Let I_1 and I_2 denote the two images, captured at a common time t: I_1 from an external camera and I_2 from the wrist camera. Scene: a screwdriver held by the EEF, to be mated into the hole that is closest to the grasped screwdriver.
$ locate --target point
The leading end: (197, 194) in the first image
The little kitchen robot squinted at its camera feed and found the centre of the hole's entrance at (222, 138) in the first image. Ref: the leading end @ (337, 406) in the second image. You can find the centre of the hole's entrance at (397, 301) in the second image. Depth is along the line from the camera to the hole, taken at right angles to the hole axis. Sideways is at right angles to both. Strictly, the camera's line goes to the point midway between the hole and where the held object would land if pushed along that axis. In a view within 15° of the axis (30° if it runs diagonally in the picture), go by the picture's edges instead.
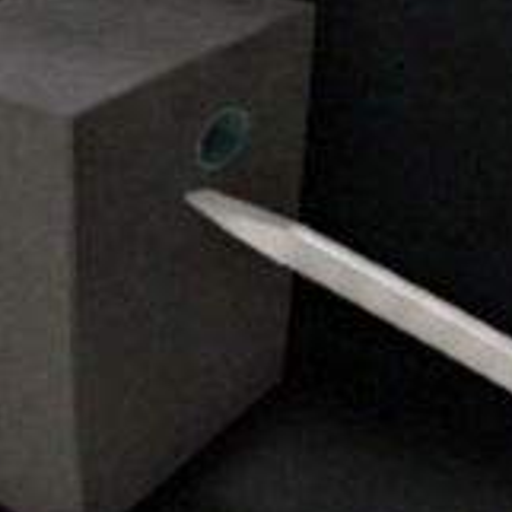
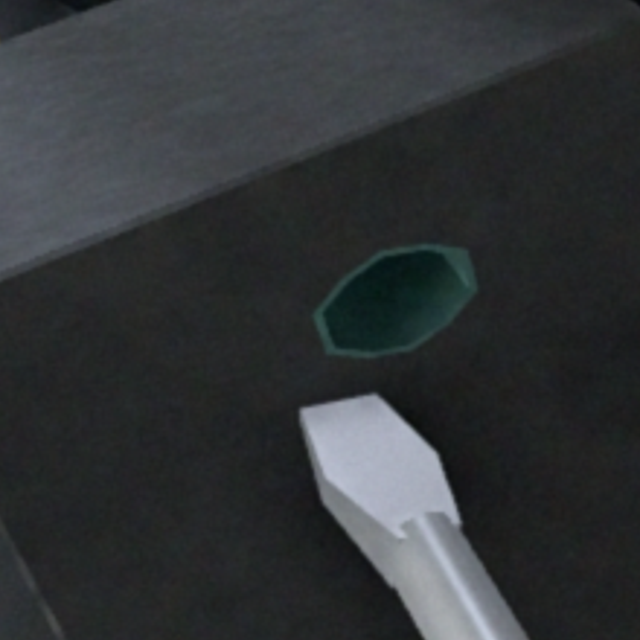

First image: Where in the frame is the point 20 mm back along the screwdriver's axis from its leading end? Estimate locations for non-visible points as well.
(339, 269)
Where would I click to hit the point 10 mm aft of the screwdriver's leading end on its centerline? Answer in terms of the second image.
(399, 509)
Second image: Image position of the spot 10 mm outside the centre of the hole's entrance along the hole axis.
(452, 382)
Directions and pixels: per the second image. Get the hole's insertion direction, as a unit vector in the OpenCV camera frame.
[-0.39, -0.47, 0.79]
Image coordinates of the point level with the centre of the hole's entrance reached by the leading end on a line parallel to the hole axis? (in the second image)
(335, 401)
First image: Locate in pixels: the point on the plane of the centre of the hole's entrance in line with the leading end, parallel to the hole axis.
(193, 193)
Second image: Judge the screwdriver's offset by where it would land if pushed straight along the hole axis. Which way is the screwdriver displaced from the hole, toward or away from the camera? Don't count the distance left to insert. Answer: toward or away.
away
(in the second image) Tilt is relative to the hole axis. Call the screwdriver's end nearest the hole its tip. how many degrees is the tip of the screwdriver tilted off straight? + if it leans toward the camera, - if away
+10°
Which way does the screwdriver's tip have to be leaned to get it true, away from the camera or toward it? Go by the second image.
Away
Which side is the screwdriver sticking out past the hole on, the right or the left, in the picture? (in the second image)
left
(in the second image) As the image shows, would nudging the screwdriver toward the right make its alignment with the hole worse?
No
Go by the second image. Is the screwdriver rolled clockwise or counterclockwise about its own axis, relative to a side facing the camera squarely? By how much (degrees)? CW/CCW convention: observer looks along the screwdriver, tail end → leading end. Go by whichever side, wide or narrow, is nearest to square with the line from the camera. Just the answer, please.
27° clockwise
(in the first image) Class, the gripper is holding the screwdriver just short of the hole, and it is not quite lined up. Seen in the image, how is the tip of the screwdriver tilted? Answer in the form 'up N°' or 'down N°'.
up 7°
